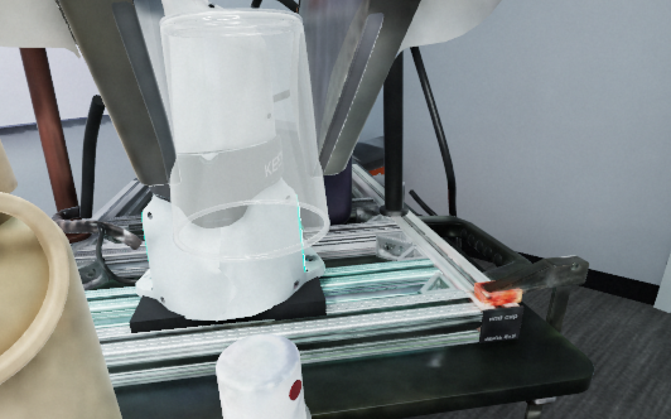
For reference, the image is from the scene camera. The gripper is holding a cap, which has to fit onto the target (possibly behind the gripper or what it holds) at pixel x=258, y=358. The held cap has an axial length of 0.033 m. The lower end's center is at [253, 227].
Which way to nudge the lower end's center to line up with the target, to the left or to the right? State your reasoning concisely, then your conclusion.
Lower end at [253, 227], target at [258, 358]
Gap along the axis ≈ 29.7 mm
Pushed straight on, it lands at [267, 361]
Its miss has a component of 9.0 px to the right
Scale that way ≈ 4.87 px/mm
Offset = 9.0 / 4.87 = 1.8 mm
Final answer: Left
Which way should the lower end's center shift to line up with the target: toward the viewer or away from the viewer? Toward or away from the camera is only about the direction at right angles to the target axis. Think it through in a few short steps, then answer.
Lower end at [253, 227], target at [258, 358]
Gap along the axis ≈ 29.7 mm
Pushed straight on, it lands at [267, 361]
Its miss has a component of 4.6 px toward the viewer
Scale that way ≈ 3.17 px/mm
Offset = 4.6 / 3.17 = 1.5 mm
Final answer: Away
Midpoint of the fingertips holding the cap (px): [239, 134]
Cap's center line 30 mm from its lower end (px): [234, 41]
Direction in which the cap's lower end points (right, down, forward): [0.04, 0.92, 0.38]
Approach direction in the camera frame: [0.05, 0.93, 0.37]
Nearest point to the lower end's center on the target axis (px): [242, 225]
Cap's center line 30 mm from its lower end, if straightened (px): [232, 42]
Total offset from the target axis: 2.3 mm
